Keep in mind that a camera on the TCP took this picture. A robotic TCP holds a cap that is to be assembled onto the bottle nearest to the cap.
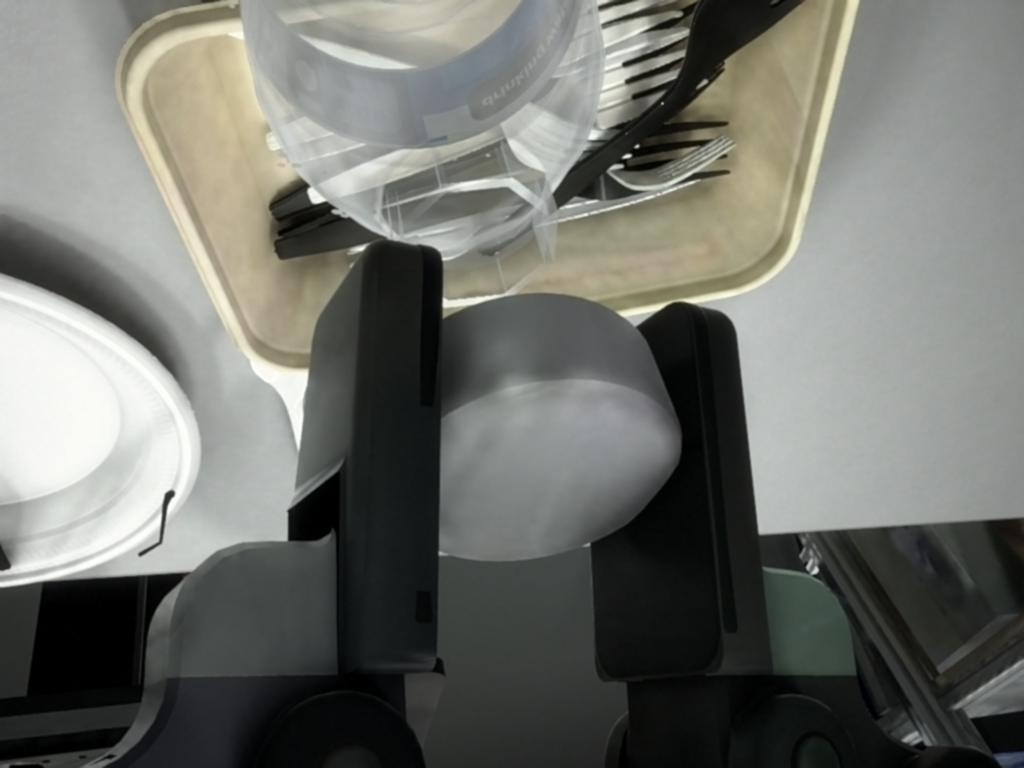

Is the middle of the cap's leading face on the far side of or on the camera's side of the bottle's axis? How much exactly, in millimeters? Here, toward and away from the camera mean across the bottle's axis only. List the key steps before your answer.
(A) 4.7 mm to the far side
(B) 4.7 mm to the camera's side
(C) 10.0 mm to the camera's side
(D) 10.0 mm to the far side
Leading end at (516, 392), bottle at (476, 247)
Gap along the axis ≈ 33.9 mm
Pushed straight on, it lands at (465, 191)
Its miss has a component of 56.9 px towards the camera
Scale that way ≈ 5.7 px/mm
Offset = 56.9 / 5.7 = 10.0 mm
Answer: C
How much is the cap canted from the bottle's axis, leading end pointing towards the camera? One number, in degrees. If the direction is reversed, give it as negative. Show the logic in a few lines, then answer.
If it were straight, the cap would be seen about 53° from end-on
It's seen about 49° from end-on
Its tail end leans 53 - 49 = 4° towards the camera, so its leading end points away from the camera
Answer: -4
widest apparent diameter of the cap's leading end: 280 px
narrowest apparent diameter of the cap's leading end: 182 px
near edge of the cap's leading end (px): (491, 293)
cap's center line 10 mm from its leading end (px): (534, 467)
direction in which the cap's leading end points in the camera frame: [-0.18, -0.73, 0.66]
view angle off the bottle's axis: 43 degrees
